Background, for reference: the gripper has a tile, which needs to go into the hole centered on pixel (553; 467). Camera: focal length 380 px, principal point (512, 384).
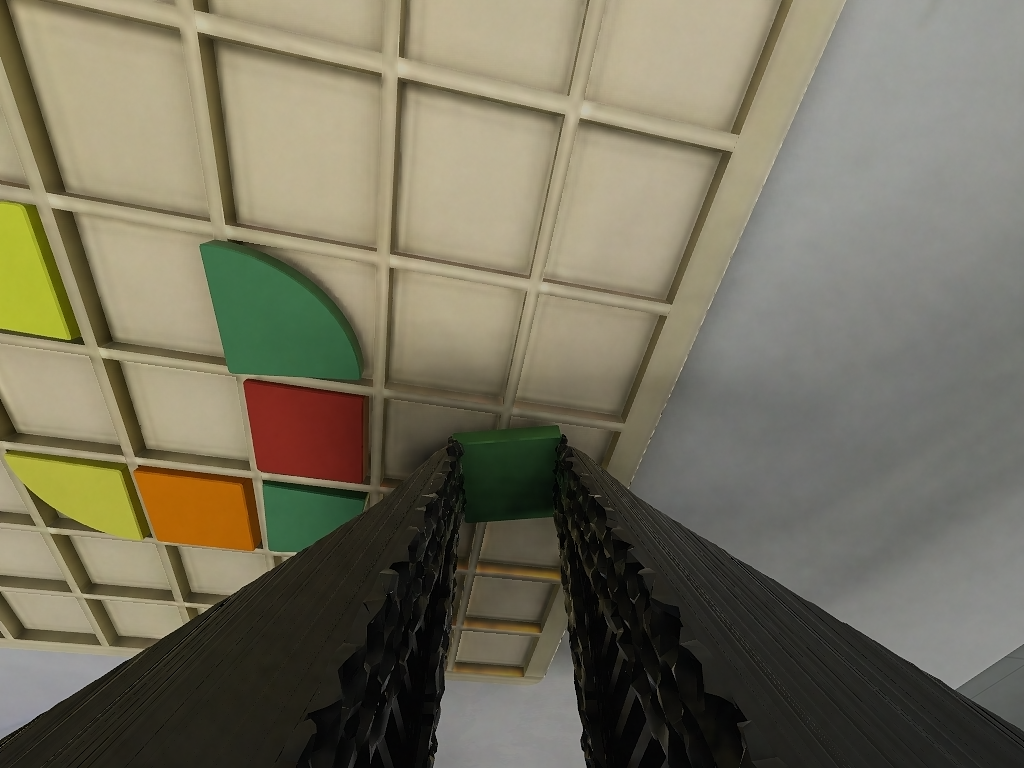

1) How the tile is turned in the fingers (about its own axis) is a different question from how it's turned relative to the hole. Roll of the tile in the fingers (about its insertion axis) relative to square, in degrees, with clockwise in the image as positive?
-6°
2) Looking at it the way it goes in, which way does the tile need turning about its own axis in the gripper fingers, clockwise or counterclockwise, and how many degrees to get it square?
6° clockwise
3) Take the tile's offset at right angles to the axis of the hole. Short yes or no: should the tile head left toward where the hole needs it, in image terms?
No
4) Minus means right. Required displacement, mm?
-11 mm
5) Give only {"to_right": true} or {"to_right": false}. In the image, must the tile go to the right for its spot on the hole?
{"to_right": true}
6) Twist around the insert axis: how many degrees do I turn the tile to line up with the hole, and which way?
15°, clockwise
